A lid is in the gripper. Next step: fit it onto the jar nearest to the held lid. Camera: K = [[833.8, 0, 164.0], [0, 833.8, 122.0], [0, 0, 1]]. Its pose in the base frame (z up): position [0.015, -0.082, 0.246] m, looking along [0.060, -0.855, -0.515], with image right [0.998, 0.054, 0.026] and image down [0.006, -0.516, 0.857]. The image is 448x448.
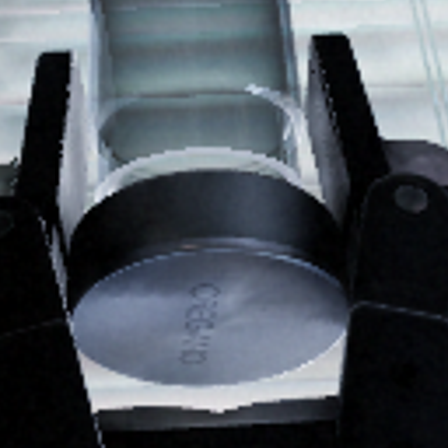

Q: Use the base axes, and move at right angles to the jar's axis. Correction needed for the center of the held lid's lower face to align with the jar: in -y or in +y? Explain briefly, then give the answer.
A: Move right ≈ -0.5 mm, along [0.99, 0.11, 0.00]
Move away from the camera ≈ 12.7 mm, along [0.11, -0.99, 0.00]
y: -0.5 × 0.11 + 12.7 × -0.99 = -12.6 mm
Final answer: -y
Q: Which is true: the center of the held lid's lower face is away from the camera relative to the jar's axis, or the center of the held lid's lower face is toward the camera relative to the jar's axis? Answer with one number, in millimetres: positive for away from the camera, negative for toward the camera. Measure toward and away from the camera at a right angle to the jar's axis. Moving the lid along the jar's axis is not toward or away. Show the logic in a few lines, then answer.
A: Leading end at [204, 252], jar at [199, 197]
Gap along the axis ≈ 16.0 mm
Pushed straight on, it lands at [200, 166]
Its miss has a component of 31.8 px toward the camera
Scale that way ≈ 2.5 px/mm
Offset = 31.8 / 2.5 = 12.7 mm
Final answer: -12.7
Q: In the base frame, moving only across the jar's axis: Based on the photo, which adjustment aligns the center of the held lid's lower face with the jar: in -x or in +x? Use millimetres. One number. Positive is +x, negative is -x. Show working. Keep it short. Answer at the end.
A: Move right ≈ -0.5 mm, along [0.99, 0.11, 0.00]
Move away from the camera ≈ 12.7 mm, along [0.11, -0.99, 0.00]
x: -0.5 × 0.99 + 12.7 × 0.11 = 0.9 mm
Final answer: 0.9
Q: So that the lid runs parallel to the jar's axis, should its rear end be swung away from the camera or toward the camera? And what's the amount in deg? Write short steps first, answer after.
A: Leading end at [204, 252]
10 mm back along its center line: [207, 306]
If it were straight, that would be at [207, 311]
The difference has a component of 3.9 px toward the camera
At about 2.05 px/mm, that's 3.9 / 2.05 = 1.9 mm
Its rear end leans asin(1.9 / 10) = 11° that way, so its leading end points away from the camera
Final answer: away, 11 degrees
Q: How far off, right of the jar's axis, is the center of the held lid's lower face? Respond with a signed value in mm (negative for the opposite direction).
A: 0.5
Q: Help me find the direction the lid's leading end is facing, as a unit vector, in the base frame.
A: [0.02, -0.19, -0.98]
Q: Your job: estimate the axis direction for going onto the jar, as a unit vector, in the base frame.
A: [0.00, 0.00, -1.00]
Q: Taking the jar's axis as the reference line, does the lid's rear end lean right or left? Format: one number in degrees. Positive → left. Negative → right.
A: 0
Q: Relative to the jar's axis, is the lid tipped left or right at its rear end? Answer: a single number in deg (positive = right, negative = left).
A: 0
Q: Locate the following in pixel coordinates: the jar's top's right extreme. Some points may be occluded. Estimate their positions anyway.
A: [302, 192]
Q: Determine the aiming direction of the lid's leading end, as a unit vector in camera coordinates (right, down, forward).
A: [-0.02, -0.74, 0.67]
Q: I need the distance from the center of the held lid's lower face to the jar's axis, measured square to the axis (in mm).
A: 12.7 mm
